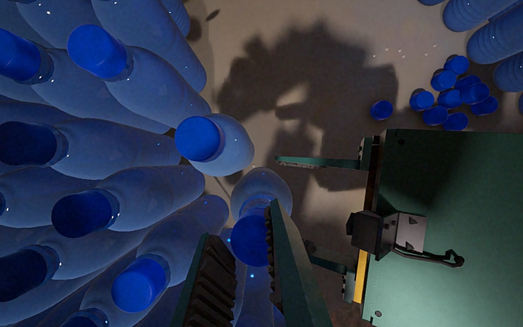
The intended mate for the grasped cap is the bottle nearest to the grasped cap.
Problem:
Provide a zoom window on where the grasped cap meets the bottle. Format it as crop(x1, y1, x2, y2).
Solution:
crop(220, 180, 320, 280)
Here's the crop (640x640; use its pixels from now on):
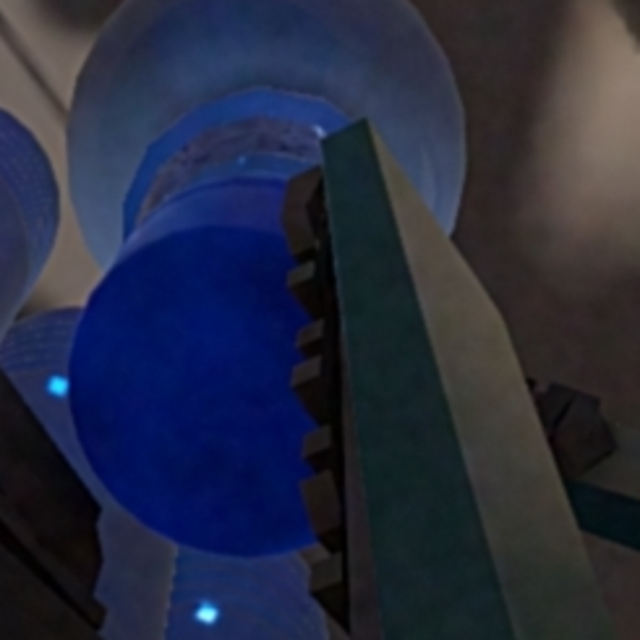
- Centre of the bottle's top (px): [264, 278]
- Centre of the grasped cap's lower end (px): [257, 329]
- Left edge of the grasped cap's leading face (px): [104, 315]
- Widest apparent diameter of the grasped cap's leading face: 322 px
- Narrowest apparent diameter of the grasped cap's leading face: 294 px
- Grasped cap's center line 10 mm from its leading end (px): [235, 381]
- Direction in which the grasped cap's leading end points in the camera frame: [0.18, -0.09, 0.98]
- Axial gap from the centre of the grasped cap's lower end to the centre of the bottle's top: 5.6 mm
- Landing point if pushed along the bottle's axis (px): [258, 309]
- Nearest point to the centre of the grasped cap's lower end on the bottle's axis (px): [263, 298]
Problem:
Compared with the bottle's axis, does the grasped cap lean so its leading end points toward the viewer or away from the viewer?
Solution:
Toward
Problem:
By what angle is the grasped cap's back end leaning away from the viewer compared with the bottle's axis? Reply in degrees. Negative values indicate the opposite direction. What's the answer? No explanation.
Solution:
5
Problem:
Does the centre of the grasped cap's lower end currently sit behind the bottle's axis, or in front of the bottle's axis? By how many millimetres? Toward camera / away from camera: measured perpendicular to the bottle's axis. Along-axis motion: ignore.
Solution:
Behind, 2.9 mm
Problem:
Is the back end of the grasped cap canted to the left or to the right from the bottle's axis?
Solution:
Left
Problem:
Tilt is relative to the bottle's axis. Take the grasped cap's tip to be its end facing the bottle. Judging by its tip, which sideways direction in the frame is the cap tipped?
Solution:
Right
